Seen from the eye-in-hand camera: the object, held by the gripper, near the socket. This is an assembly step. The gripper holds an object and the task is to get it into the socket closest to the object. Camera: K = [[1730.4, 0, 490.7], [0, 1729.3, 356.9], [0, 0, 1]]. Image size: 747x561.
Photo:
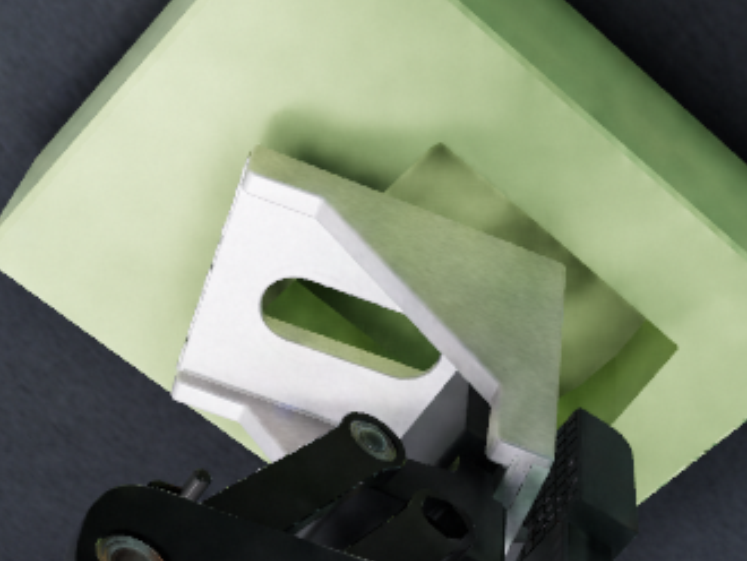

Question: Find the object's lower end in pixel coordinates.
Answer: (373, 307)

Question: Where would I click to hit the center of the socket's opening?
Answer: (471, 339)

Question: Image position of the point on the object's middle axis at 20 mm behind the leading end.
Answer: (351, 401)

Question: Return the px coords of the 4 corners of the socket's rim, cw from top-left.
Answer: (250, 324), (437, 139), (696, 355), (501, 513)

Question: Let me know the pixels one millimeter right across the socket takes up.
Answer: 7.9

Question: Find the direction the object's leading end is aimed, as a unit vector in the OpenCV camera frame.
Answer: [0.07, -0.56, 0.83]

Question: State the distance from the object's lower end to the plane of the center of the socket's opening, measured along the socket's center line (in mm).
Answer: 2 mm

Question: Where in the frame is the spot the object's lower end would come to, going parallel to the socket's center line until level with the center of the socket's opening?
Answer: (376, 298)

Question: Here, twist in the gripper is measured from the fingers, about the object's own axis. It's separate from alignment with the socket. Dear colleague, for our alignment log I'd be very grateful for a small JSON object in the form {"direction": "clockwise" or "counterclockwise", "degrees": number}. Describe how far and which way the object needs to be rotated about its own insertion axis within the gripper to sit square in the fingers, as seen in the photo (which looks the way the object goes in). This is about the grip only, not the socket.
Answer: {"direction": "clockwise", "degrees": 14.1}

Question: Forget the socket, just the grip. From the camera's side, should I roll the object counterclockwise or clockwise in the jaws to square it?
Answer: clockwise

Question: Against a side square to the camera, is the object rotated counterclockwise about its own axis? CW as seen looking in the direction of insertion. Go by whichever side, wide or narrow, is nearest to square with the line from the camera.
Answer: No

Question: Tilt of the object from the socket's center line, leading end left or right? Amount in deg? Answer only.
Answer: Right, 0.2°

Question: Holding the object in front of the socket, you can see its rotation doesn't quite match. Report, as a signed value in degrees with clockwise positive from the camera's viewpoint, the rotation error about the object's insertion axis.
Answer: -21.3 degrees

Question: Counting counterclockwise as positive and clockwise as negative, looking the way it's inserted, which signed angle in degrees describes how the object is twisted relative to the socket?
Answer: 21.3°

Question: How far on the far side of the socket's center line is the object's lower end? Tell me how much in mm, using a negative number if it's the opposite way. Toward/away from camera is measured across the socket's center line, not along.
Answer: -3

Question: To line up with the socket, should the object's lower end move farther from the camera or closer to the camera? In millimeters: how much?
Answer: Farther, 3 mm
